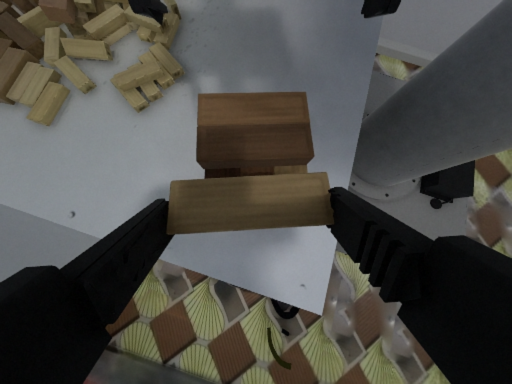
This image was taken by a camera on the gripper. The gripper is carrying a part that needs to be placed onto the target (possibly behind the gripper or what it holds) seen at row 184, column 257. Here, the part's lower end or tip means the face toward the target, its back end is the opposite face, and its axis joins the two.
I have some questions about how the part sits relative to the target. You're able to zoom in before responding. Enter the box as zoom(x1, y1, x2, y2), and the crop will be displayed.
zoom(140, 90, 330, 280)
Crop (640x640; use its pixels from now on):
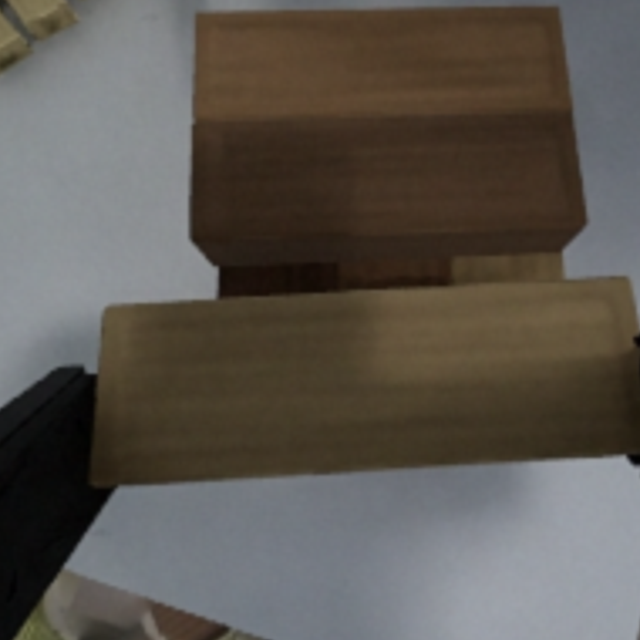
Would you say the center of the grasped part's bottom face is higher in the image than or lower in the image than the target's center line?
Lower
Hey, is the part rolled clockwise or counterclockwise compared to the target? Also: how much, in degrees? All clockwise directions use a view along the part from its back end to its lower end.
Counterclockwise, 1°
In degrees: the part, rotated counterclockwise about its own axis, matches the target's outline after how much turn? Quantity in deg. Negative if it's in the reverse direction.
-1
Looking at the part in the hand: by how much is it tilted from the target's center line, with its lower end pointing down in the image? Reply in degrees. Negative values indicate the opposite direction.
+4
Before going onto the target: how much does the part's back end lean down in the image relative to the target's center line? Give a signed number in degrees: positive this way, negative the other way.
-4
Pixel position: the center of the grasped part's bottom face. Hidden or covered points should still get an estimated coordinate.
(376, 392)
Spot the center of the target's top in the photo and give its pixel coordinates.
(395, 317)
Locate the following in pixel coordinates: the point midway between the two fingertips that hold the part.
(375, 403)
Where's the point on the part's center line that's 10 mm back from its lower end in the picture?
(373, 379)
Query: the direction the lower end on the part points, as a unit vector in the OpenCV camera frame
[0.00, 0.26, 0.97]
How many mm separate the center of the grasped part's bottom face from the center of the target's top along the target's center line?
Can't tell exactly when looking along the axis: probably 10 to 21 mm. A look from the side would help.
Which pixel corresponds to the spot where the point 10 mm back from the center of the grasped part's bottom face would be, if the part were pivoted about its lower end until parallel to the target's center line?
(376, 384)
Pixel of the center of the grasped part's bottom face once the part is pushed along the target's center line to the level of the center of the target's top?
(375, 403)
